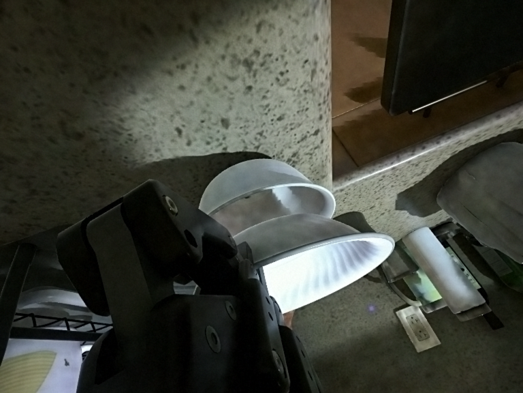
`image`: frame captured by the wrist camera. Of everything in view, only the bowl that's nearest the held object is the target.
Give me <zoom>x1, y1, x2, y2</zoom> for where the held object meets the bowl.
<zoom>110, 50, 400, 340</zoom>
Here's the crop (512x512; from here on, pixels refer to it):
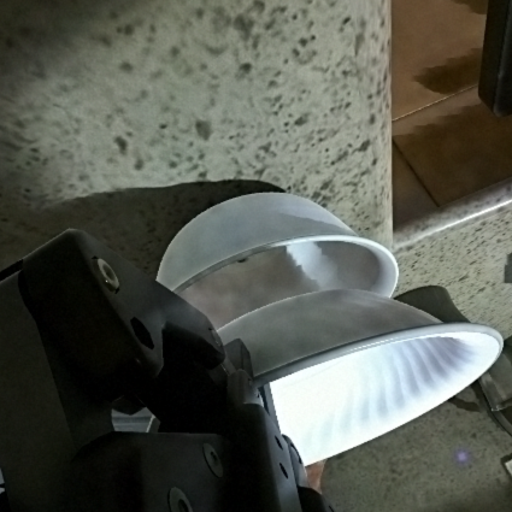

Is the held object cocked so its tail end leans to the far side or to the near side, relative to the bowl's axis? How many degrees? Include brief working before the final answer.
Leading end at (283,346)
30 mm back along its center line: (304,401)
If it were straight, that would be at (304,401)
The difference has a component of 0.2 px to the far side
At about 0.57 px/mm, that's 0.2 / 0.57 = 0.4 mm
Its tail end leans asin(0.4 / 30) = 1° that way, so its leading end points to the near side
Final answer: 1° to the far side

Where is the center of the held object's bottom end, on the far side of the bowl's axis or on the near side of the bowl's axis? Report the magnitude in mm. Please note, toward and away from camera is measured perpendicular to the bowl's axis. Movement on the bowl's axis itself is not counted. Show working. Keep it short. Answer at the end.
Leading end at (283,346), bowl at (273,325)
Gap along the axis ≈ 17.4 mm
Pushed straight in, it lands at (273,317)
Its miss has a component of 6.8 px to the near side
Scale that way ≈ 0.79 px/mm
Offset = 6.8 / 0.79 = 8.6 mm
Final answer: 8.6 mm to the near side

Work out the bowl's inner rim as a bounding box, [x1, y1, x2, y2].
[142, 241, 394, 383]

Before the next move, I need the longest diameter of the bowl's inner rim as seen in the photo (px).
265

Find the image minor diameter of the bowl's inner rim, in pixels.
115

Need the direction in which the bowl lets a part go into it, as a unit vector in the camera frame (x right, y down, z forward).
[-0.31, -0.78, 0.54]

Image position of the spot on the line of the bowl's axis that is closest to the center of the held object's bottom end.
(284,353)

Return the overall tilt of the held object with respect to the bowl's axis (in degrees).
1
